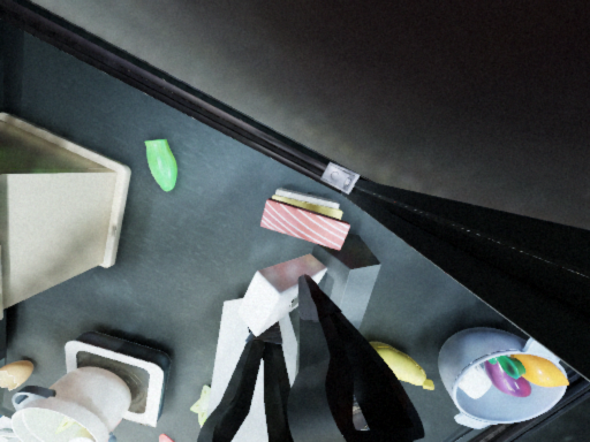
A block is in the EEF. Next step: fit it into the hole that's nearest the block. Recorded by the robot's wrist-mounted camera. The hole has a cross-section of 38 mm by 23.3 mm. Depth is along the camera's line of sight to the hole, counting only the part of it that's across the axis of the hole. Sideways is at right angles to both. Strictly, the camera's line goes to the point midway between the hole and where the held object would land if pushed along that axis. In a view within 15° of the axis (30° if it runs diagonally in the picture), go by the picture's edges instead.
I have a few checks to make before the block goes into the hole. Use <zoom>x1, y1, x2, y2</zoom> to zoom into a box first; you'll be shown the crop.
<zoom>180, 180, 350, 350</zoom>
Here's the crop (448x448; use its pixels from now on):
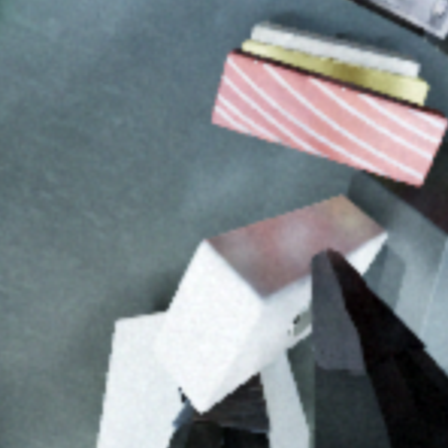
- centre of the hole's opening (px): (374, 289)
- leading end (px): (341, 251)
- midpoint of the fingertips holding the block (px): (282, 292)
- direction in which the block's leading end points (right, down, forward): [0.54, -0.01, 0.84]
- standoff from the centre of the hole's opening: 10.4 mm
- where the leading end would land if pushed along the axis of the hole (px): (364, 247)
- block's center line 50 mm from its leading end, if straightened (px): (207, 275)

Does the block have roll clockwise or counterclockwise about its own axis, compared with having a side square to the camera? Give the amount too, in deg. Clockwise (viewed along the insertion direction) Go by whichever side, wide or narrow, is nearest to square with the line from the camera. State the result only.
counterclockwise, 26°

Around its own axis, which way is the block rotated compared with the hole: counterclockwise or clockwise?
clockwise

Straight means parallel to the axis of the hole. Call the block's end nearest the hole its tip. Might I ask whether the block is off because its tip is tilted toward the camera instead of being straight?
No

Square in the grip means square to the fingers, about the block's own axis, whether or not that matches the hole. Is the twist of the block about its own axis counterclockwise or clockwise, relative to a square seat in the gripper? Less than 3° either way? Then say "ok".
counterclockwise

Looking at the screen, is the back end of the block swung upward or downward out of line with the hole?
downward

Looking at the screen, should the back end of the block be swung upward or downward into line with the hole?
upward
